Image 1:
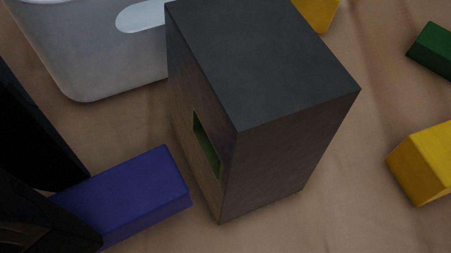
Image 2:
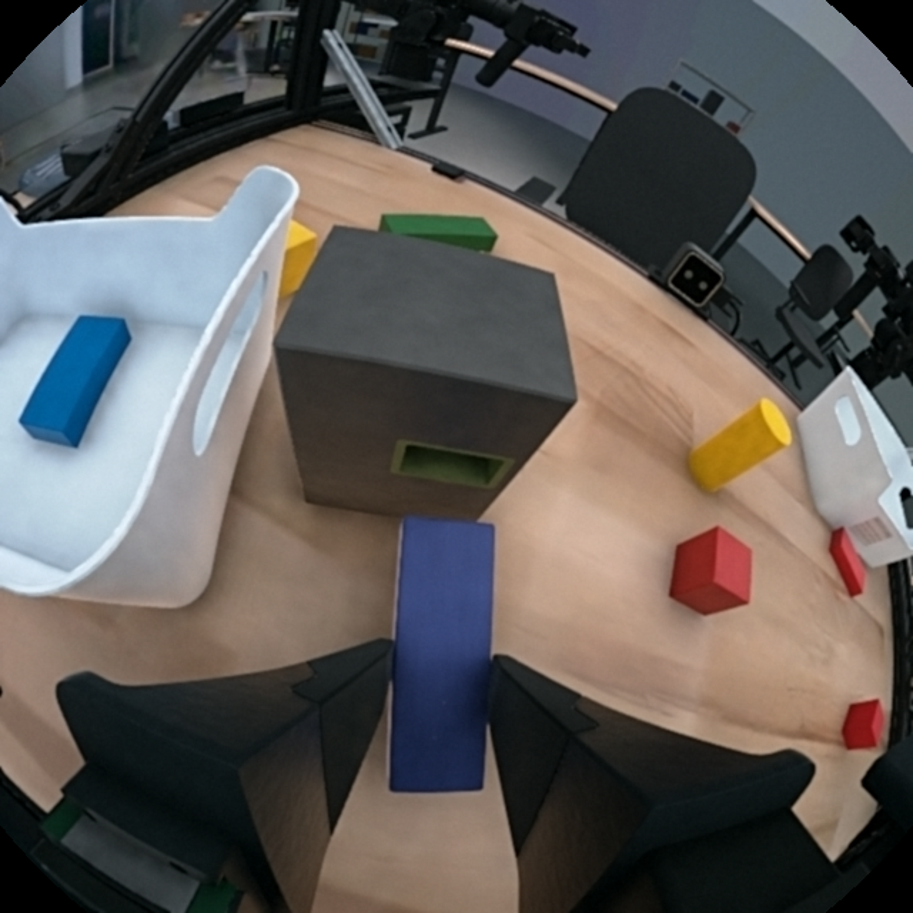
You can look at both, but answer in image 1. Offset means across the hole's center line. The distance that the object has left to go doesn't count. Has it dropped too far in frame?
Yes
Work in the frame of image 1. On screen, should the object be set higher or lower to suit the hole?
higher
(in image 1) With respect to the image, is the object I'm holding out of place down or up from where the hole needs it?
down
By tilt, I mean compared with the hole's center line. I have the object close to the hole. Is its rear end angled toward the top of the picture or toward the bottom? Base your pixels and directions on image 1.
Bottom
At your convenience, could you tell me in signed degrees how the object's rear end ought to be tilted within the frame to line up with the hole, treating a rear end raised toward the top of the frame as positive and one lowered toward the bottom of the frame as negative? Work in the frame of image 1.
+6°
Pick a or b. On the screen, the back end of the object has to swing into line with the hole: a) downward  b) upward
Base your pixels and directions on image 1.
b
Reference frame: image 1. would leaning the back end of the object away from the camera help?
no
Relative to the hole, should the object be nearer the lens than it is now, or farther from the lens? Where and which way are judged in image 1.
Nearer
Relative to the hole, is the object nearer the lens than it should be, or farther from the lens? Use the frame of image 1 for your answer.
Farther
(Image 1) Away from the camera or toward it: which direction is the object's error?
Away from the camera.
